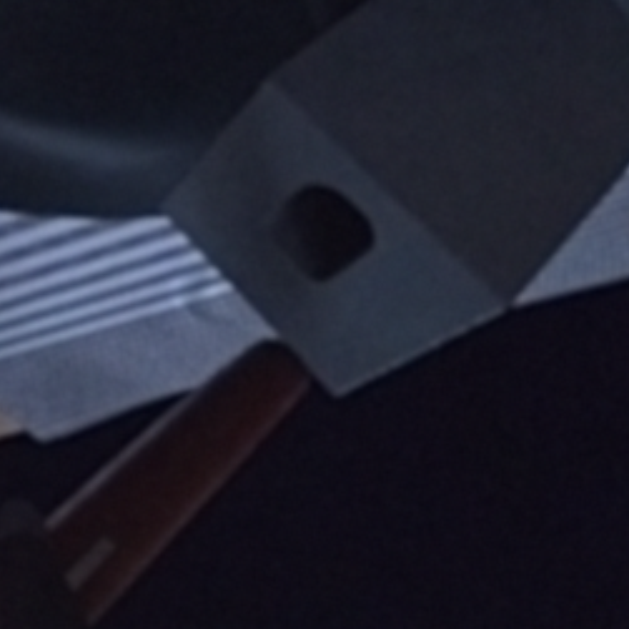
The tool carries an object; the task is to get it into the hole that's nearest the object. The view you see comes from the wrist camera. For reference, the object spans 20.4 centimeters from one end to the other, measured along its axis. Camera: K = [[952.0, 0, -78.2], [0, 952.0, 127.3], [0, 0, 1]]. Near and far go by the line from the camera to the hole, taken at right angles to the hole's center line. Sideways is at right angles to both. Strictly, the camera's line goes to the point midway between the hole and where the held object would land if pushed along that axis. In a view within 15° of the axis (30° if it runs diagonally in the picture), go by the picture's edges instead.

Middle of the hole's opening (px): (318, 231)
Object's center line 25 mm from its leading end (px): (199, 440)
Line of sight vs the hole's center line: 49°
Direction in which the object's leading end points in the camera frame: [0.66, -0.21, 0.72]

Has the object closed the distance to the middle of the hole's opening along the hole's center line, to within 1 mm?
No
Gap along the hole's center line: 9.5 mm
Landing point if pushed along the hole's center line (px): (298, 342)
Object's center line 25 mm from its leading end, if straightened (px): (171, 467)

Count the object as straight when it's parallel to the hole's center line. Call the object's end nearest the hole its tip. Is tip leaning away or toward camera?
away

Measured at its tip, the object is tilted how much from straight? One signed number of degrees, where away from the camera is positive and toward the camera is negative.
+22°

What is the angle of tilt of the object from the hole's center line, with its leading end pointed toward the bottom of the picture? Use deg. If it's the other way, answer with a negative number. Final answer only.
1

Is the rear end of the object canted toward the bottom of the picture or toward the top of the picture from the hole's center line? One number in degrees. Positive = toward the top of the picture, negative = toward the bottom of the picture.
1

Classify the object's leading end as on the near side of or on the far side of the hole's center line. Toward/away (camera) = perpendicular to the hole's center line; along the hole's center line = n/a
Far side

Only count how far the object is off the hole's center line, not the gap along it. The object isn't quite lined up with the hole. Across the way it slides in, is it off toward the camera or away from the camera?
away
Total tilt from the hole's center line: 22°
